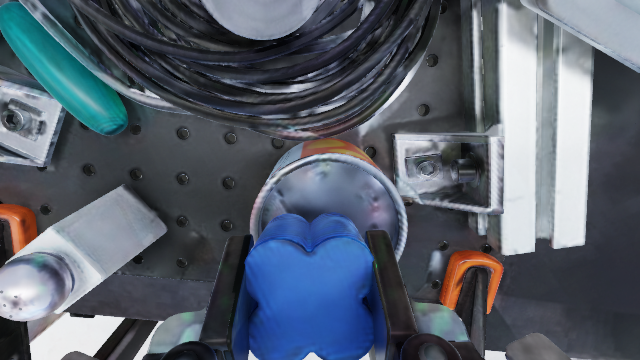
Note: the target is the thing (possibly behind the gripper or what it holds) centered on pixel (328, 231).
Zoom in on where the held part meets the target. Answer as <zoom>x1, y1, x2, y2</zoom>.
<zoom>140, 20, 480, 360</zoom>
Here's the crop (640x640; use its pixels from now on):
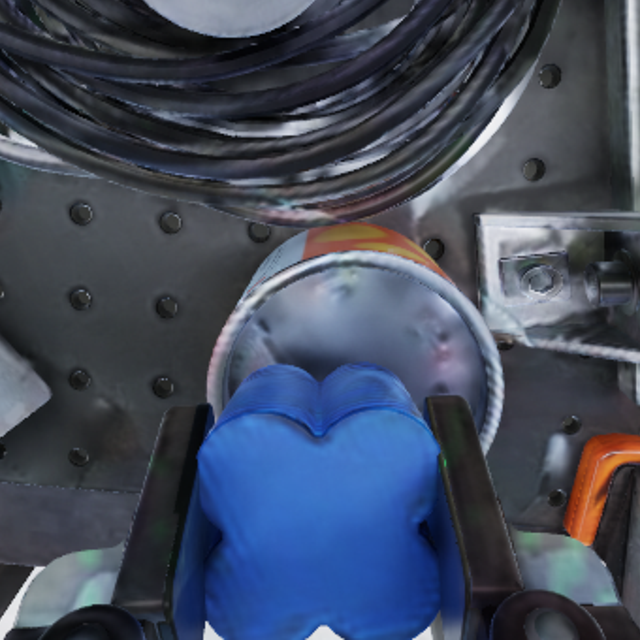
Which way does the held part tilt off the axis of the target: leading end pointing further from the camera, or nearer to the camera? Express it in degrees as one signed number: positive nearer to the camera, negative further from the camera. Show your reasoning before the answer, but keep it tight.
Leading end at (321, 450)
30 mm back along its center line: (321, 506)
If it were straight, that would be at (321, 536)
The difference has a component of 29.0 px nearer to the camera
At about 5.44 px/mm, that's 29.0 / 5.44 = 5.3 mm
Its back end leans asin(5.3 / 30) = 10° that way, so its leading end points further from the camera
Answer: -10
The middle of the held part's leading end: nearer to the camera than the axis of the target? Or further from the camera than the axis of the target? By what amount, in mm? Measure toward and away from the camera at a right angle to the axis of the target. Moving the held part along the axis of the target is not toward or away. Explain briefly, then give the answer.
Leading end at (321, 450), target at (355, 398)
Gap along the axis ≈ 7.9 mm
Pushed straight in, it lands at (322, 433)
Its miss has a component of 33.4 px further from the camera
Scale that way ≈ 4.23 px/mm
Offset = 33.4 / 4.23 = 7.9 mm
Answer: 7.9 mm further
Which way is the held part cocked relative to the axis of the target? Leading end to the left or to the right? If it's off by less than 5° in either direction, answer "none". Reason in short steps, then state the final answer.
Leading end at (321, 450)
30 mm back along its center line: (321, 506)
If it were straight, that would be at (321, 536)
The difference has a component of 1.7 px to the right
At about 6.15 px/mm, that's 1.7 / 6.15 = 0.3 mm
Its back end leans asin(0.3 / 30) = 1° that way, so its leading end points to the left
Answer: none
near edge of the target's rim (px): (349, 267)
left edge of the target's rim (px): (222, 405)
